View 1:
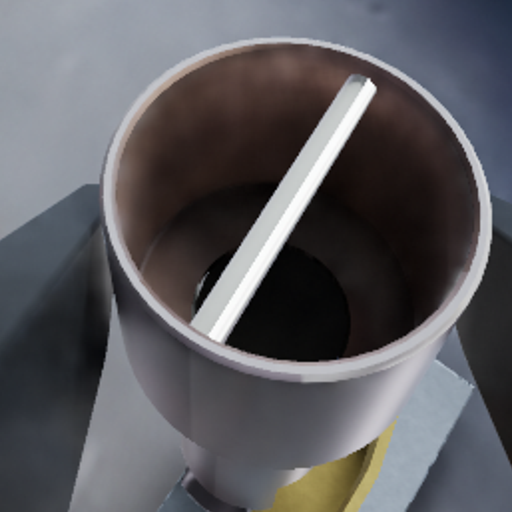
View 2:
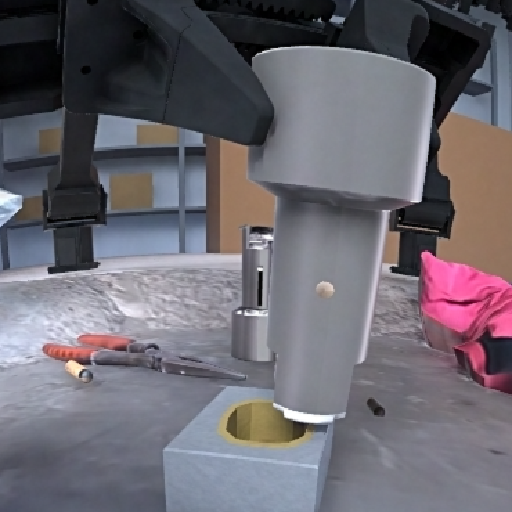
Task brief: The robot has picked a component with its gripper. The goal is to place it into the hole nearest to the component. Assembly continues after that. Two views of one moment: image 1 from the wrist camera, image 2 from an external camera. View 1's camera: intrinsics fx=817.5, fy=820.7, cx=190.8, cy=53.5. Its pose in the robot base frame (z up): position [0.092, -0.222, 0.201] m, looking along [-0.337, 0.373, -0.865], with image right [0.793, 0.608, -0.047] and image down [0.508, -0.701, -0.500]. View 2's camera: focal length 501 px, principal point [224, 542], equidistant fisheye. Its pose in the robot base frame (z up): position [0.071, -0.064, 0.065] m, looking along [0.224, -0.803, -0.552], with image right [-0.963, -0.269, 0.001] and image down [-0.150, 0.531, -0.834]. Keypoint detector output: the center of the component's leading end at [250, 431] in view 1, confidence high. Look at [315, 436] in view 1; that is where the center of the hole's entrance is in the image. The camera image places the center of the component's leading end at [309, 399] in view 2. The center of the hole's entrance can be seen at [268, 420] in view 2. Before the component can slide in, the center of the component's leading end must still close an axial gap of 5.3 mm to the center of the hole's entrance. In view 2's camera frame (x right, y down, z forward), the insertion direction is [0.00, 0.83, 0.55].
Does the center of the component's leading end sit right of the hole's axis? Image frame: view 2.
Yes
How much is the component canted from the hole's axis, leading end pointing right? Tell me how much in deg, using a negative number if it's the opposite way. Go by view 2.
-3
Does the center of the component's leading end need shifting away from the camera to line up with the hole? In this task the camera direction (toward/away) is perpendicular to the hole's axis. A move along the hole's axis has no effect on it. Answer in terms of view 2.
No
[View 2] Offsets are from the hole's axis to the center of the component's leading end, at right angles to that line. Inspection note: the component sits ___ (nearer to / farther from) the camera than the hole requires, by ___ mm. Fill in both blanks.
Farther from, 6.1 mm
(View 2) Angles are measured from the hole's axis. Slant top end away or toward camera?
away
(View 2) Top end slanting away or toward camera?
toward
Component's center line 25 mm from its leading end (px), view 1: [257, 389]
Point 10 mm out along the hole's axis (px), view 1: [319, 431]
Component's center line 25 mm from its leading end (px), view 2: [320, 319]
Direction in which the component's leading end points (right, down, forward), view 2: [-0.03, 0.72, 0.69]
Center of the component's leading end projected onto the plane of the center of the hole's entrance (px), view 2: [308, 416]
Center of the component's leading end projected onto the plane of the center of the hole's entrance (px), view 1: [250, 434]
